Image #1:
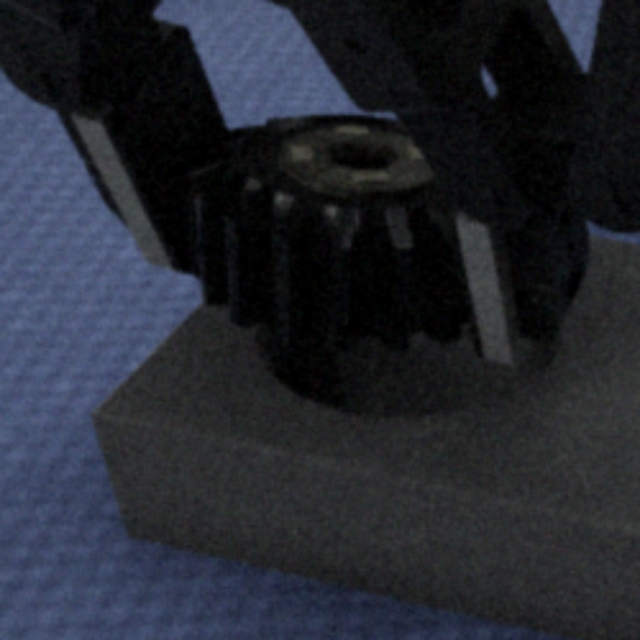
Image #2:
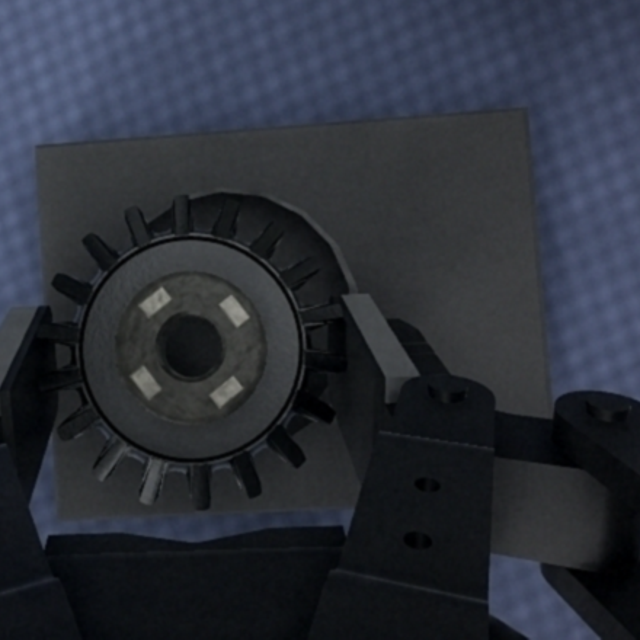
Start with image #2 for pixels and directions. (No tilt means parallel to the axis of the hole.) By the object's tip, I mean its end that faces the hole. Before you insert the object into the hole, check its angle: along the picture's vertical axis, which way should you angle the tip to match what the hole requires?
Up
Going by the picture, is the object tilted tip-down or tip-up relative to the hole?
tip-down
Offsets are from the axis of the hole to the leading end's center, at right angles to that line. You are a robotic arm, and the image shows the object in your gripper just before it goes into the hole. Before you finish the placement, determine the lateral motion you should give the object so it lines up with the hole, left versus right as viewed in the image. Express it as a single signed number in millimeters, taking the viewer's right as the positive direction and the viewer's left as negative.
+6.6 mm
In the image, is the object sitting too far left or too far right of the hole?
Left
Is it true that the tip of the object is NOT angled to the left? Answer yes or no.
no
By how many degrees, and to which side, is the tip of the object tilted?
3° to the left
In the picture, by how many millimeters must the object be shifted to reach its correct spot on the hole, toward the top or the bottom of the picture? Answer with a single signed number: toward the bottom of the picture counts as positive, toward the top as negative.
-5.1 mm
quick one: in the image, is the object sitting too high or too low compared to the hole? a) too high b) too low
b
